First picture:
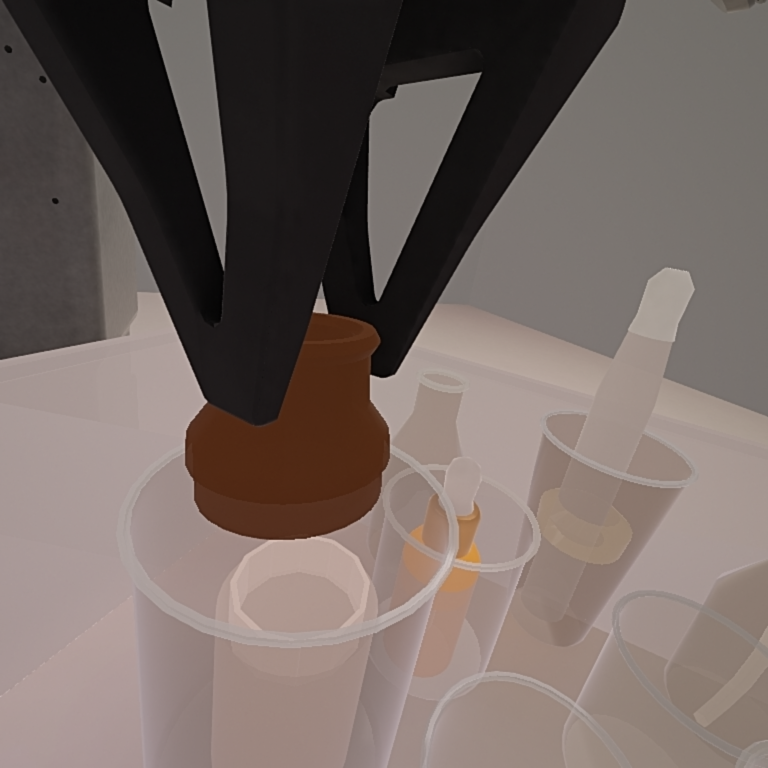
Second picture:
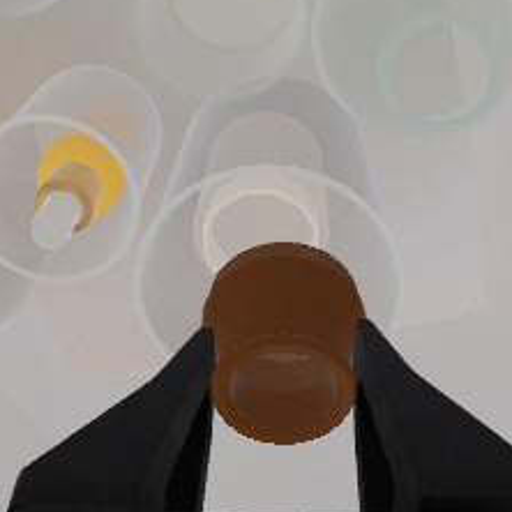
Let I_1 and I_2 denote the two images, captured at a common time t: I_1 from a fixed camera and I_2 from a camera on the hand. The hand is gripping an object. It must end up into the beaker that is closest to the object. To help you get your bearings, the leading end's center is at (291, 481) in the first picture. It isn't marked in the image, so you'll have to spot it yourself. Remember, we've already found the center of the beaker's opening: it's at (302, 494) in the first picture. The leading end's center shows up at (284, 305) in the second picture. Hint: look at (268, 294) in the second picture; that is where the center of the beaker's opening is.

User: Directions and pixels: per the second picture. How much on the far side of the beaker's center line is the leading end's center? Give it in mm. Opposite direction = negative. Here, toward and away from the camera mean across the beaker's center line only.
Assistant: -0.3
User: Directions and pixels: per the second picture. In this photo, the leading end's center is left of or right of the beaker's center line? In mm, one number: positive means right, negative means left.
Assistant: 4.1
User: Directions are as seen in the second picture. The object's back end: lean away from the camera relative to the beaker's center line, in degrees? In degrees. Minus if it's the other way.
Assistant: 6
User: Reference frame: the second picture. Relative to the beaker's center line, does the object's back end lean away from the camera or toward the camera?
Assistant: away
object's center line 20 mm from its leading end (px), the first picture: (292, 393)
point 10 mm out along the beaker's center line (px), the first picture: (307, 457)
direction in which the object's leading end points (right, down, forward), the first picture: [-0.08, 0.95, 0.31]
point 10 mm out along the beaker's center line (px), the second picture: (267, 314)
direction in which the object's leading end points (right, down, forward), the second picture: [0.07, -0.66, 0.75]
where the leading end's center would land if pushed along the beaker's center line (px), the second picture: (284, 293)
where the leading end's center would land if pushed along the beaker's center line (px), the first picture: (289, 502)
